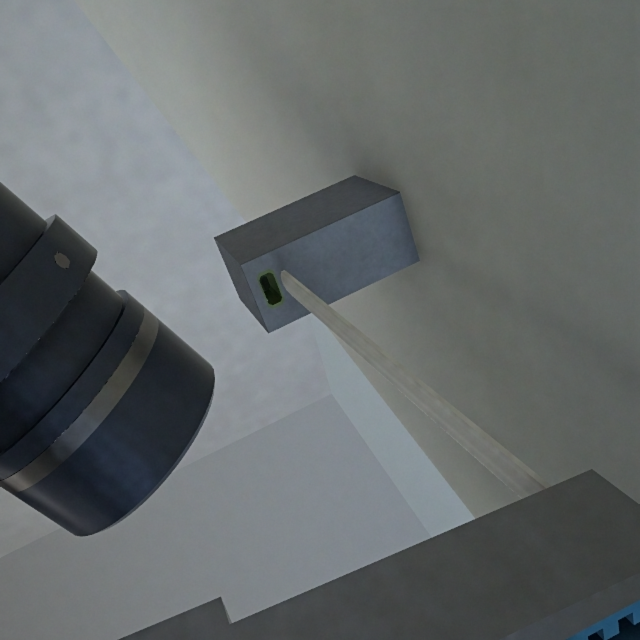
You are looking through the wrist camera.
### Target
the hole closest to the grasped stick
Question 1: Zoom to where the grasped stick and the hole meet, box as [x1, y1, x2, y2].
[230, 230, 330, 330]
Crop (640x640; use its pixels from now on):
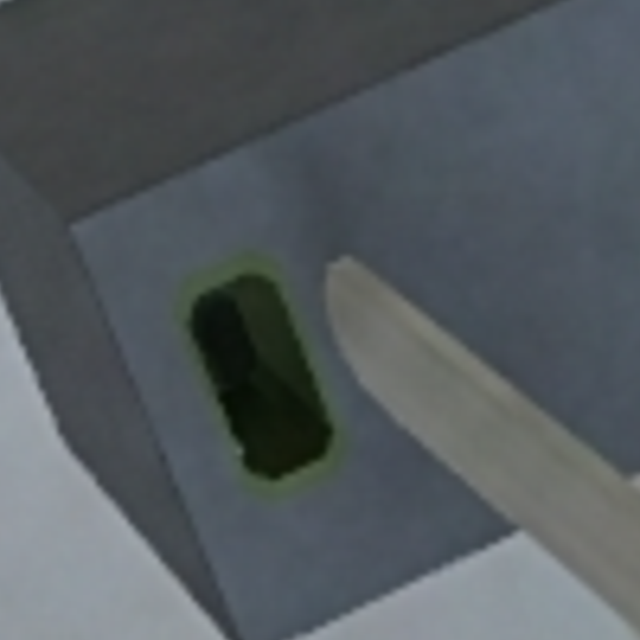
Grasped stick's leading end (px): (344, 313)
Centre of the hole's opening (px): (261, 377)
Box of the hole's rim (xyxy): [188, 275, 333, 477]
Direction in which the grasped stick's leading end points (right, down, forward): [-0.36, -0.32, 0.88]
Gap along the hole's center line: 4.6 mm
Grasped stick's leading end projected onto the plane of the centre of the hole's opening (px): (314, 286)
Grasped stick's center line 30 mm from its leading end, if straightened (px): (570, 516)
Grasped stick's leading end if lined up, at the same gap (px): (290, 406)
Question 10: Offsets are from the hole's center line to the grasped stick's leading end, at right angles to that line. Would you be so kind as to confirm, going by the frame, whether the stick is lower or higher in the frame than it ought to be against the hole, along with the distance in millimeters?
Higher, 4.2 mm
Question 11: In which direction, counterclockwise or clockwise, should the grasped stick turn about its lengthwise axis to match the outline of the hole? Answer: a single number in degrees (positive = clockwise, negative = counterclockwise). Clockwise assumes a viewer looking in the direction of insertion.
-4
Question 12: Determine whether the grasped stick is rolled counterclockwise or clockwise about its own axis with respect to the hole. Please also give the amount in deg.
Clockwise, 4°
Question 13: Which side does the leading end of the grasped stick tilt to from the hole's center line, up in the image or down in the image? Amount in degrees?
0°
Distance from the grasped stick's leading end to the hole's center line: 5.0 mm
